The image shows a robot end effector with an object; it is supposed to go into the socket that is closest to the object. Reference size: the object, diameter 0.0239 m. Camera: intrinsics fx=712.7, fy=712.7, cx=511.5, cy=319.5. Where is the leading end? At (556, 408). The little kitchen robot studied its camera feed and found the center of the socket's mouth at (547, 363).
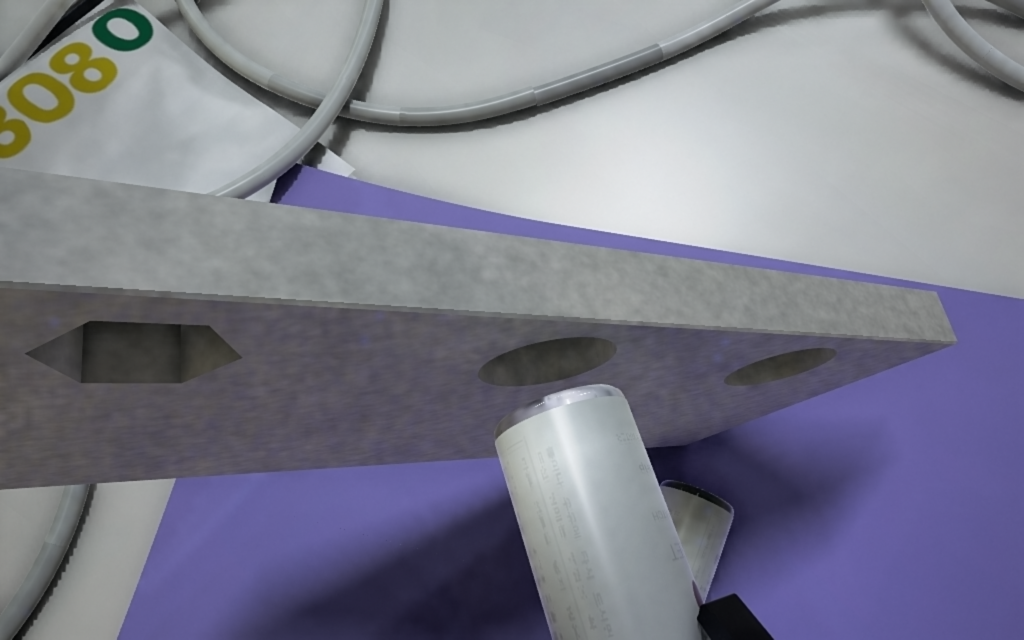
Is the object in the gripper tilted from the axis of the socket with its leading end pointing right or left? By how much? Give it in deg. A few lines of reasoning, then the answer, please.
Leading end at (556, 408)
30 mm back along its center line: (615, 584)
If it were straight, that would be at (593, 590)
The difference has a component of 22.3 px right
At about 6.32 px/mm, that's 22.3 / 6.32 = 3.5 mm
Its rear end leans asin(3.5 / 30) = 7° that way, so its leading end points left
Answer: Left, 7°
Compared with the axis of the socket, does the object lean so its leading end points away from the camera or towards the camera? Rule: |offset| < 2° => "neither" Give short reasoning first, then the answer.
If it were straight, the object would be seen about 77° from end-on
It's seen about 76° from end-on
Its rear end leans 77 - 76 = 1° towards the camera, so its leading end points away from the camera
Answer: neither
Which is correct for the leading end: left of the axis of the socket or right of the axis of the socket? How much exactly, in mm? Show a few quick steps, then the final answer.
Leading end at (556, 408), socket at (547, 363)
Gap along the axis ≈ 8.1 mm
Pushed straight in, it lands at (547, 364)
Its miss has a component of 0.4 px left
Scale that way ≈ 5.64 px/mm
Offset = 0.4 / 5.64 = 0.1 mm
Answer: Left, 0.1 mm
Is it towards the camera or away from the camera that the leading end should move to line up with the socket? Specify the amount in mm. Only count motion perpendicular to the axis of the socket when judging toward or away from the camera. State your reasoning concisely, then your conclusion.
Leading end at (556, 408), socket at (547, 363)
Gap along the axis ≈ 8.1 mm
Pushed straight in, it lands at (547, 364)
Its miss has a component of 1.0 px away from the camera
Scale that way ≈ 1.64 px/mm
Offset = 1.0 / 1.64 = 0.6 mm
Answer: Towards, 0.6 mm
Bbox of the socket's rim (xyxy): [478, 336, 616, 386]
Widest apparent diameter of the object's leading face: 134 px
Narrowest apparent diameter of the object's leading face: 34 px
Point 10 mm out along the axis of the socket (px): (558, 418)
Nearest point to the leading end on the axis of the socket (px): (556, 407)
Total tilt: 7°
